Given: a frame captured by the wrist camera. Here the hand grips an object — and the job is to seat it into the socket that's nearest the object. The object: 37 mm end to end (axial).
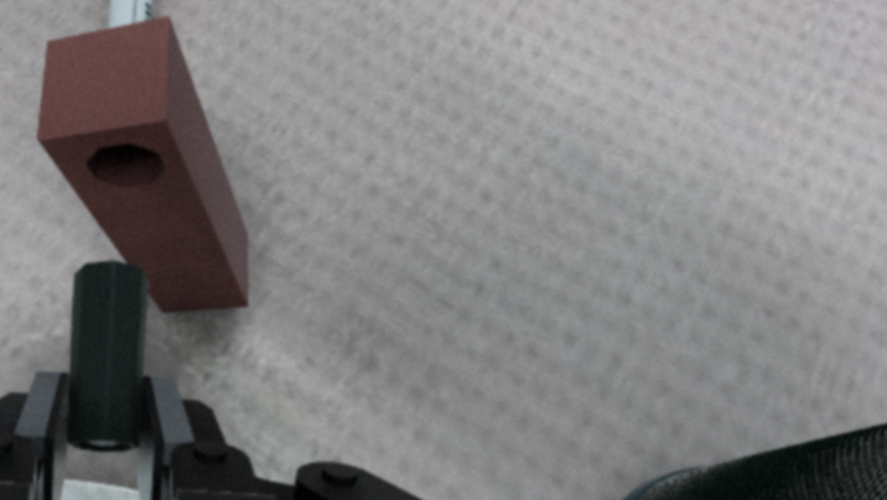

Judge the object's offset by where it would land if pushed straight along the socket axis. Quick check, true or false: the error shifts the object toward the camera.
False

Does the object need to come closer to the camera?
Yes.

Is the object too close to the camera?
No.

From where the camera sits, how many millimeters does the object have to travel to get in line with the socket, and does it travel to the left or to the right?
1.8 mm, to the right
